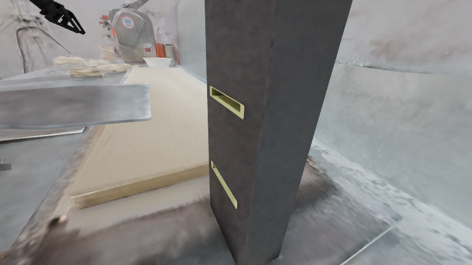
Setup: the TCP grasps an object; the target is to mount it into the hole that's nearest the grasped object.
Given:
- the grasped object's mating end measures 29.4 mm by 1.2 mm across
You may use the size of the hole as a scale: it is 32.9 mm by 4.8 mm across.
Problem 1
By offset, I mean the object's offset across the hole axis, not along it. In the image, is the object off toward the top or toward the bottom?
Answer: Top
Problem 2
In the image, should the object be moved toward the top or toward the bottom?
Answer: Bottom
